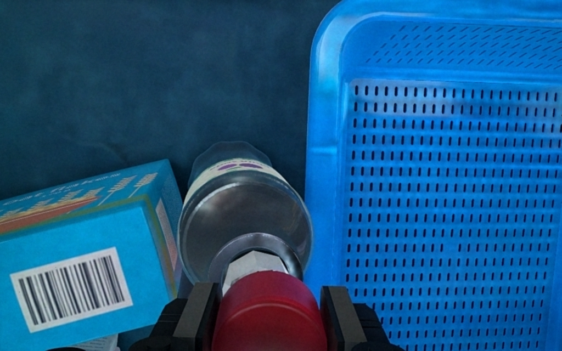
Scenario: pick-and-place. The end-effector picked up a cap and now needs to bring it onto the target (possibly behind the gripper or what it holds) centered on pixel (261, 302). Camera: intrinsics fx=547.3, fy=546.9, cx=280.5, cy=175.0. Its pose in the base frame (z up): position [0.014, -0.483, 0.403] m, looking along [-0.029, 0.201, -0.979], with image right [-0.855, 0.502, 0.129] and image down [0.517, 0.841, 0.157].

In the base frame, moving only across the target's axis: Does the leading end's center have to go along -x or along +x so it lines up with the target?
+x

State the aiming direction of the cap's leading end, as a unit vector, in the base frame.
[-0.08, 0.04, -1.00]

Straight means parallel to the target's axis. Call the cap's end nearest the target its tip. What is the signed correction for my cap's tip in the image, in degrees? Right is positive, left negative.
-5°

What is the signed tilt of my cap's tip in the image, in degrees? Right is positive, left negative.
5°

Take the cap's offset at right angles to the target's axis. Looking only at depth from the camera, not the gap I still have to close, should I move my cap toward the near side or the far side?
Toward the far side.

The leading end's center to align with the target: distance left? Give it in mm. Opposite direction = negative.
0.8

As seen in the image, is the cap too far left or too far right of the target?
Too far right
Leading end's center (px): (268, 319)
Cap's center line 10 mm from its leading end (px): (269, 335)
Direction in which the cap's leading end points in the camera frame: [-0.03, -0.16, 0.99]
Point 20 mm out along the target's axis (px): (268, 329)
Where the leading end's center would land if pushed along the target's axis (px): (262, 296)
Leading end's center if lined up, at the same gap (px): (267, 326)
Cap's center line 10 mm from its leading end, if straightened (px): (272, 334)
